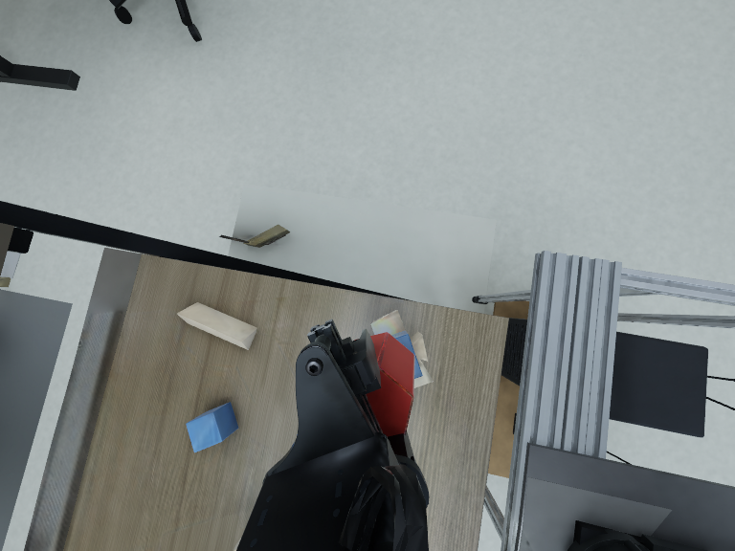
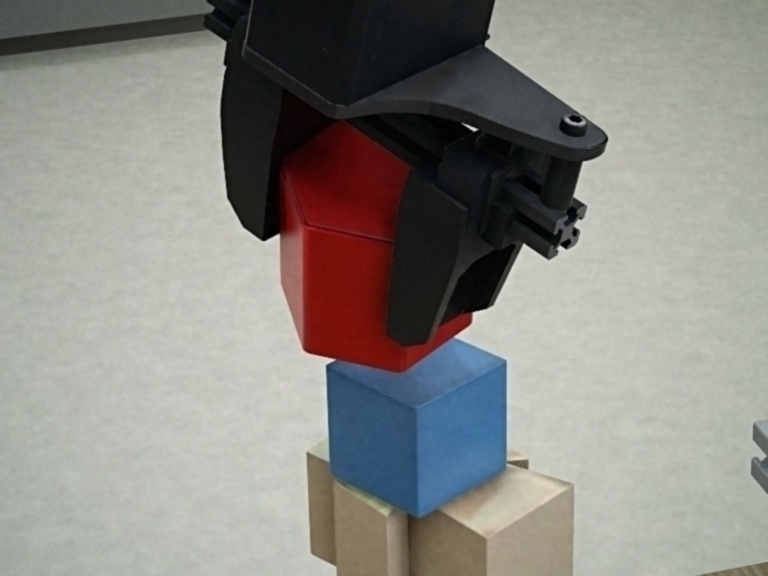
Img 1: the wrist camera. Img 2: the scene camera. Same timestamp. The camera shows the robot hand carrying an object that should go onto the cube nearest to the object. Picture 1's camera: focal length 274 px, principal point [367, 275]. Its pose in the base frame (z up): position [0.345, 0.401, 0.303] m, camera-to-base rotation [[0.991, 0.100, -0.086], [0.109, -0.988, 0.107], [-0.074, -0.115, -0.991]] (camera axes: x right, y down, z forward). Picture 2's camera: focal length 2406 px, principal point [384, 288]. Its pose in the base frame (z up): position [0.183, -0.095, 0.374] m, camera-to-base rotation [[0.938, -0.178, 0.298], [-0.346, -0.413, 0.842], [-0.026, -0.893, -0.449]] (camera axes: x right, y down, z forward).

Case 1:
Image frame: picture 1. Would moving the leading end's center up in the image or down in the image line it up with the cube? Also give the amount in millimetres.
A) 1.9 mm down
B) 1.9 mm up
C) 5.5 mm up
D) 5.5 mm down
A
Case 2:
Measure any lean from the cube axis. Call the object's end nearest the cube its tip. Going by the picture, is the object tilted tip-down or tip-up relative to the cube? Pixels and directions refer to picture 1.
tip-up
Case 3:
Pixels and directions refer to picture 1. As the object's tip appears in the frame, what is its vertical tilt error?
Tip tilted up
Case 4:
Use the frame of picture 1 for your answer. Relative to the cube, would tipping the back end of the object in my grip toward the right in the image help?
Yes
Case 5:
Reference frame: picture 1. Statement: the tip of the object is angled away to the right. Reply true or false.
true
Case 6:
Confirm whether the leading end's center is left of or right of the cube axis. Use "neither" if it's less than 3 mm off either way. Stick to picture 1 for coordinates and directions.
left
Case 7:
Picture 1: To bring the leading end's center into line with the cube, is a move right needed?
yes
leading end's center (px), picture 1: [380, 363]
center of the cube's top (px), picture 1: [394, 361]
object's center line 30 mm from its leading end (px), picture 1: [373, 393]
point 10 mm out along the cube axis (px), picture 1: [394, 364]
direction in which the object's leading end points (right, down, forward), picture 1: [0.18, -0.21, 0.96]
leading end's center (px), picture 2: [375, 303]
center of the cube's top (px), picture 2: [416, 361]
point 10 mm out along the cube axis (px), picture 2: [415, 323]
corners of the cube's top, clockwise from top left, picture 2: [323, 364], [415, 318], [509, 359], [416, 407]
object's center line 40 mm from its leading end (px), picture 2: [378, 175]
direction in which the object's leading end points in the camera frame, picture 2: [-0.02, 0.69, 0.72]
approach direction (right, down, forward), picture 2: [0.03, 0.89, 0.45]
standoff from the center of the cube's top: 16.7 mm
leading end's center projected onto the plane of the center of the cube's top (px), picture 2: [377, 367]
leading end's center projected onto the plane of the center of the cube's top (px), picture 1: [381, 358]
